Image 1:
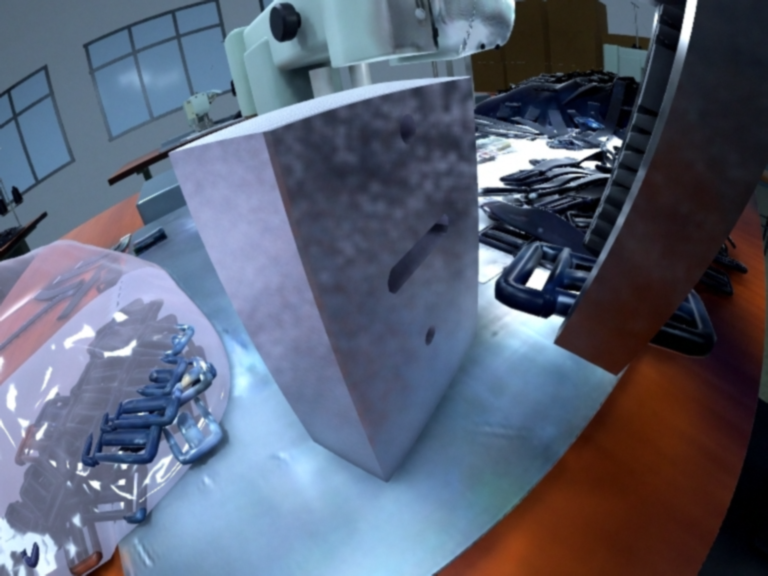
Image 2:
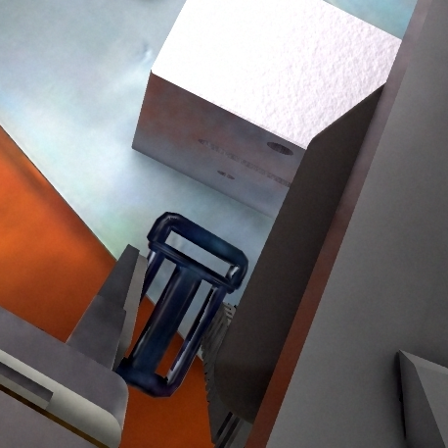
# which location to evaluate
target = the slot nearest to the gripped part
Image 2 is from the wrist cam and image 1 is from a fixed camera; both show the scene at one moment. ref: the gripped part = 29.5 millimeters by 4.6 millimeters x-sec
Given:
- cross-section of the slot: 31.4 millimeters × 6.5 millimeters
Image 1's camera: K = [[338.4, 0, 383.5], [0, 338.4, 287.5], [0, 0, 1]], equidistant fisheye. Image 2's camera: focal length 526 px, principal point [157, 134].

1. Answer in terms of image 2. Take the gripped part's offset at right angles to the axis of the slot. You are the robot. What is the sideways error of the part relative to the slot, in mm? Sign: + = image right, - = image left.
-1.8 mm
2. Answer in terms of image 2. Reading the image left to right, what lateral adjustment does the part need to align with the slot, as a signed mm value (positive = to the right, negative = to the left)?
+1.8 mm
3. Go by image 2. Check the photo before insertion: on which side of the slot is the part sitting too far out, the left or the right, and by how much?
The left, 1.8 mm
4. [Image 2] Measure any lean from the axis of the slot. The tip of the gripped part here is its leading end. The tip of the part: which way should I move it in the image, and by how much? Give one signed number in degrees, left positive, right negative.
3°
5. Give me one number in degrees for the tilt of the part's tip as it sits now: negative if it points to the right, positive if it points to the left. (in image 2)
-3°
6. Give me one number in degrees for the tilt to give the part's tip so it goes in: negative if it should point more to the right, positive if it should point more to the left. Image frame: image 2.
+3°
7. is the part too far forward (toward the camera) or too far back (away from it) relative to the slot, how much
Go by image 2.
too far forward, 2.3 mm
